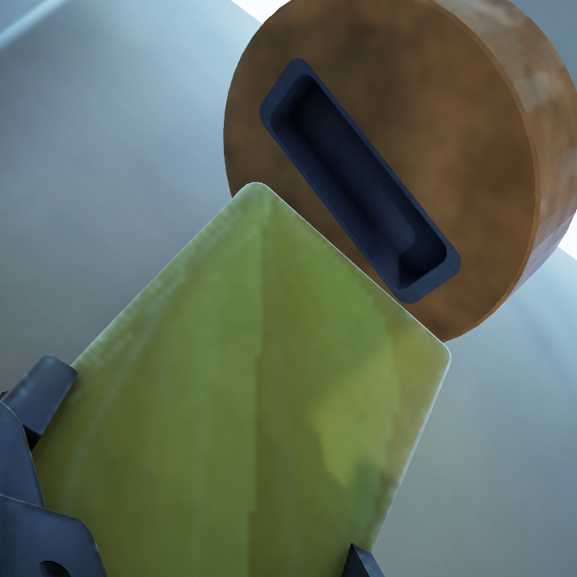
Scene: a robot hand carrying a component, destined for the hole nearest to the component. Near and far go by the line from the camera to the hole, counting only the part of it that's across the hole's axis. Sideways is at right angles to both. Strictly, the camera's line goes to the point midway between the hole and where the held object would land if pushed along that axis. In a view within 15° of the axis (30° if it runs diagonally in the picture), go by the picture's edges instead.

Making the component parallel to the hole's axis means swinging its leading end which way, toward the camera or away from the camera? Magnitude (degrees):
Toward, 1 degree
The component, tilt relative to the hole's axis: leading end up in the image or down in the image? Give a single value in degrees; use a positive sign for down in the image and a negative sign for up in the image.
-17
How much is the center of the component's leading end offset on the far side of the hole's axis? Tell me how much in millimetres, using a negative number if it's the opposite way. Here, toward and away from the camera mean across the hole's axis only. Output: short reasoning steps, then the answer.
Leading end at (337,281), hole at (352,183)
Gap along the axis ≈ 30.4 mm
Pushed straight in, it lands at (398,242)
Its miss has a component of 11.2 px toward the camera
Scale that way ≈ 2.74 px/mm
Offset = 11.2 / 2.74 = 4.1 mm
Final answer: -4.1
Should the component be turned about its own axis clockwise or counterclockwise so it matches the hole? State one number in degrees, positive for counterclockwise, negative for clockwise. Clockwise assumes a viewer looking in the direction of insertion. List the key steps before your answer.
Across its leading end, its midline runs from (242,197) to (429,363)
Matched to the hole, that would run from (241,198) to (430,362)
So it's rolled about 1° clockwise
Final answer: 1
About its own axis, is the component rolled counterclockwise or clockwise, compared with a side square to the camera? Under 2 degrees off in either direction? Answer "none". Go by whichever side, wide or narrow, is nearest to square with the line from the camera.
Clockwise
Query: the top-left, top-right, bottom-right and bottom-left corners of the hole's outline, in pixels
(304,67), (453,254), (398,294), (265,121)
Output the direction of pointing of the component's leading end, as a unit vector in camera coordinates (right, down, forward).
[0.47, -0.61, 0.64]
